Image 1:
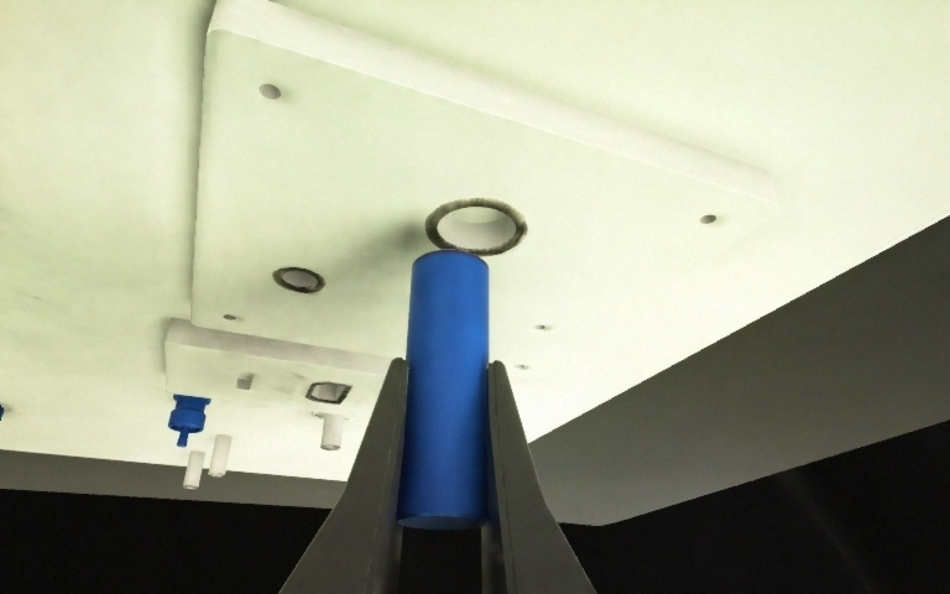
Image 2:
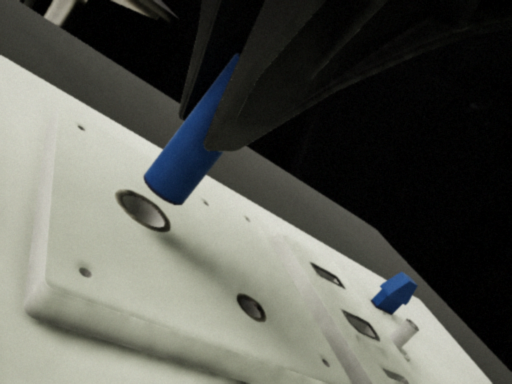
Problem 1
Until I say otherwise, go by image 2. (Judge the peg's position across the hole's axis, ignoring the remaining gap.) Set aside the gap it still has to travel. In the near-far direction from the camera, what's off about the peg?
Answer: It's too near the camera.
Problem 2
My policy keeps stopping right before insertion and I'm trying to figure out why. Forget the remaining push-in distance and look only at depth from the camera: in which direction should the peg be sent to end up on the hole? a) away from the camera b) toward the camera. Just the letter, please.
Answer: a
